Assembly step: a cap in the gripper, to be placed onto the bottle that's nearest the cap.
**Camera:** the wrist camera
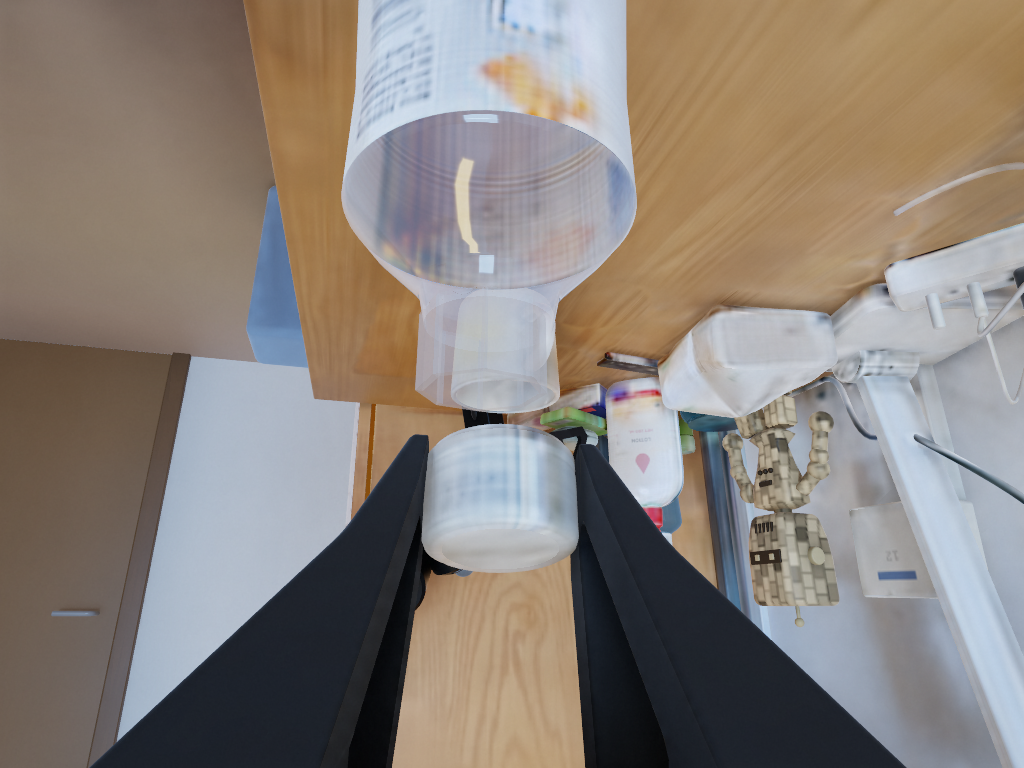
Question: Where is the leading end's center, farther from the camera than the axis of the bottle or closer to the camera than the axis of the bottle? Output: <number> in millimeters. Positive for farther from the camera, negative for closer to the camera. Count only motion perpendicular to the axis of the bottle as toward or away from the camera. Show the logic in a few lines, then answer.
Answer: Leading end at (500, 456), bottle at (481, 391)
Gap along the axis ≈ 8.8 mm
Pushed straight on, it lands at (500, 414)
Its miss has a component of 21.9 px farther from the camera
Scale that way ≈ 1.6 px/mm
Offset = 21.9 / 1.6 = 13.7 mm
Final answer: +13.7
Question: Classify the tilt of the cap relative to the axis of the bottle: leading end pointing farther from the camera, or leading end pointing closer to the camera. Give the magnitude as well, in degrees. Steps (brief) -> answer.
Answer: Leading end at (500, 456)
10 mm back along its center line: (500, 502)
If it were straight, that would be at (499, 506)
The difference has a component of 2.1 px closer to the camera
At about 0.8 px/mm, that's 2.1 / 0.8 = 2.6 mm
Its back end leans asin(2.6 / 10) = 15° that way, so its leading end points farther from the camera
Final answer: farther, 15°
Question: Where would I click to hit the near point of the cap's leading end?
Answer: (501, 421)
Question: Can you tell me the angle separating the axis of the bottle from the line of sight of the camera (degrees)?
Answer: 71°
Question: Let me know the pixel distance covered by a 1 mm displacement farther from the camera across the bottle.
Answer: 1.8
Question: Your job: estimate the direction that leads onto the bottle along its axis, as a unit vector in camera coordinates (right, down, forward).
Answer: [0.00, -0.94, 0.34]
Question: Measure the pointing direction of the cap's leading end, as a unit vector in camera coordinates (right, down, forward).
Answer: [-0.02, -0.82, 0.57]
